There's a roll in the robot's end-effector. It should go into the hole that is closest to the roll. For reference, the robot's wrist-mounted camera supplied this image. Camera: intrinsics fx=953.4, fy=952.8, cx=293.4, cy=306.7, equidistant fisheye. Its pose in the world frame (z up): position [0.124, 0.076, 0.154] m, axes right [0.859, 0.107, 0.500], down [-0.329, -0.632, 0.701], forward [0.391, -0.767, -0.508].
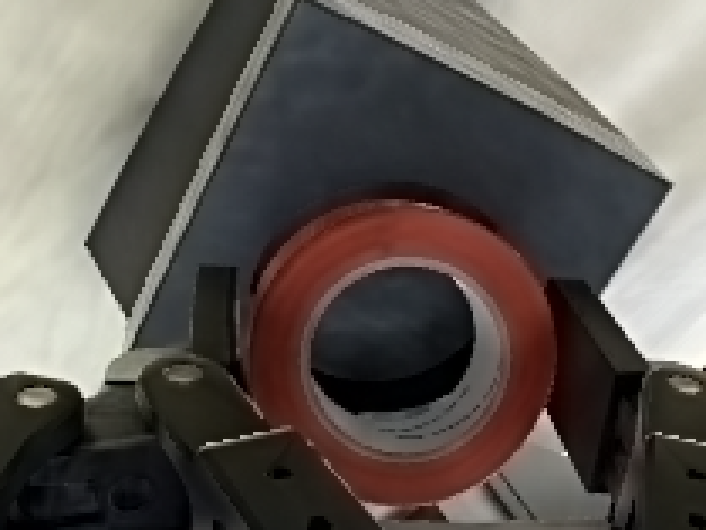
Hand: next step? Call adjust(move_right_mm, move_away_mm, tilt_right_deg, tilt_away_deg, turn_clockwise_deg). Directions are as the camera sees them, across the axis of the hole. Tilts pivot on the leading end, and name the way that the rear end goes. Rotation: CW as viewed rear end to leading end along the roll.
adjust(0.8, 1.1, -5, 19, 0)
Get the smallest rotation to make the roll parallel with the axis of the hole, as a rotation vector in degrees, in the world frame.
[18, 2, 9]
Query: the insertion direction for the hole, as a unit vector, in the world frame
[0.46, -0.35, -0.81]
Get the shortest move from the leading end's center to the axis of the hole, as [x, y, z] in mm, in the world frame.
[0.9, -0.7, 0.8]
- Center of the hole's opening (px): [385, 303]
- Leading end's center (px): [389, 337]
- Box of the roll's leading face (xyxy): [249, 200, 525, 469]
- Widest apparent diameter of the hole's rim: 269 px
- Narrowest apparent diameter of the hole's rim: 229 px
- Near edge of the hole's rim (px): [354, 182]
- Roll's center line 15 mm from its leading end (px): [402, 354]
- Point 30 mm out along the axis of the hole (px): [407, 390]
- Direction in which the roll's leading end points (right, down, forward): [-0.05, -0.17, 0.98]
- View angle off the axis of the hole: 31 deg
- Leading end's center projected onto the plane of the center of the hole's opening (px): [380, 300]
